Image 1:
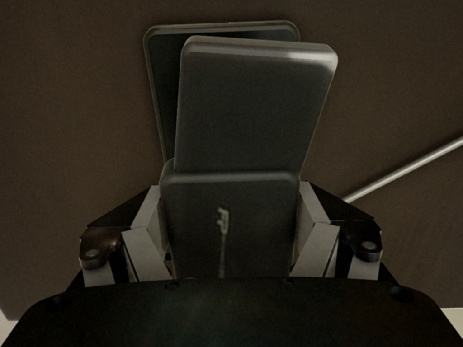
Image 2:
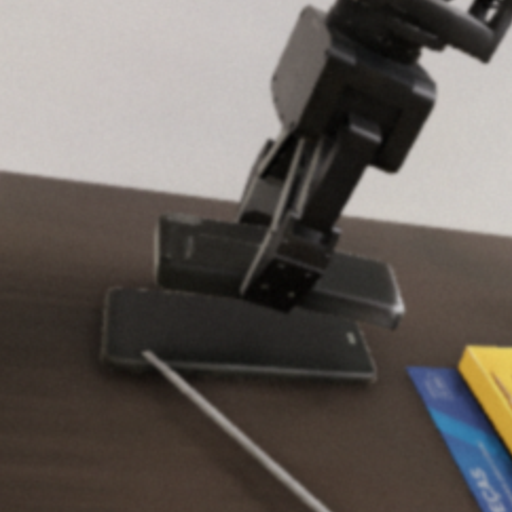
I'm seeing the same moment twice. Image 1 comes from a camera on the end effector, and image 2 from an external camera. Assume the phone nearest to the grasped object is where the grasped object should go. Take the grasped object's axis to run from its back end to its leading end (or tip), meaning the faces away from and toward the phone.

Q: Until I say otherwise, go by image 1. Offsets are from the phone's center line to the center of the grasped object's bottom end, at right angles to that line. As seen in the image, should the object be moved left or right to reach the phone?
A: Left

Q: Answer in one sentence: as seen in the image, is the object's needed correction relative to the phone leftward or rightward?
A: Its needed correction is leftward.

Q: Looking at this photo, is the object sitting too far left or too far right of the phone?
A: It's sitting too far right.

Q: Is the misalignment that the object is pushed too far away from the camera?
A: No

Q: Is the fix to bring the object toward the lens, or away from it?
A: Away from the lens, 13 mm.

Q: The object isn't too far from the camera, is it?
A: No, it isn't.

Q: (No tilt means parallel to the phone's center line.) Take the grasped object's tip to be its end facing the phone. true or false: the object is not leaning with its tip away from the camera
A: false

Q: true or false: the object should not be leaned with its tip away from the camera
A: true

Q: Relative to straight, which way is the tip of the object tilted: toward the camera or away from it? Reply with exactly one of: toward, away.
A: away
